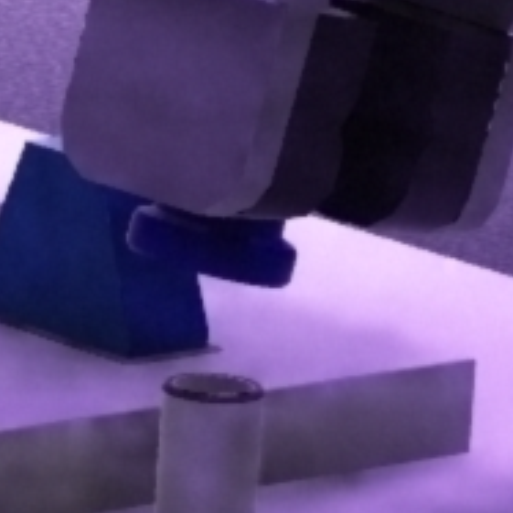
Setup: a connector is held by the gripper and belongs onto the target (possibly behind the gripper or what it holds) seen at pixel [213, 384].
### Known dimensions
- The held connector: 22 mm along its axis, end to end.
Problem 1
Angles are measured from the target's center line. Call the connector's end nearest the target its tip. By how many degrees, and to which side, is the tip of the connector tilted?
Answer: 10° to the left

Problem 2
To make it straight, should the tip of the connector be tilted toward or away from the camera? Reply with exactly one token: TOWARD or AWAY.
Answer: AWAY

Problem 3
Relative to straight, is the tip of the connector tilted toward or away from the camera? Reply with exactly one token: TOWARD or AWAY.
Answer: TOWARD

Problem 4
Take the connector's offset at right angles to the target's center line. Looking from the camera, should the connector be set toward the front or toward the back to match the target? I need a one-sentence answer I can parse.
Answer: It should be set toward the back.

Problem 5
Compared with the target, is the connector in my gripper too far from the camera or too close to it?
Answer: It's too close to the camera.

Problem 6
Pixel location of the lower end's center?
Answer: [206, 266]

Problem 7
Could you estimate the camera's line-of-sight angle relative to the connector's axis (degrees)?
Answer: 84°

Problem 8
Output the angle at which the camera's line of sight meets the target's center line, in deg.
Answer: 76°

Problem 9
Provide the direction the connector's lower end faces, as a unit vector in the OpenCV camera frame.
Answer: [-0.24, 0.96, 0.10]

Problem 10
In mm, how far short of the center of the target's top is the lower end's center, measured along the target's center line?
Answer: 10 mm

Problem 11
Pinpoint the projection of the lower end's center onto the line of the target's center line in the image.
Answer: [221, 262]

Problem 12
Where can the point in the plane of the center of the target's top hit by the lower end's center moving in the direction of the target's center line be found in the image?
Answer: [198, 388]
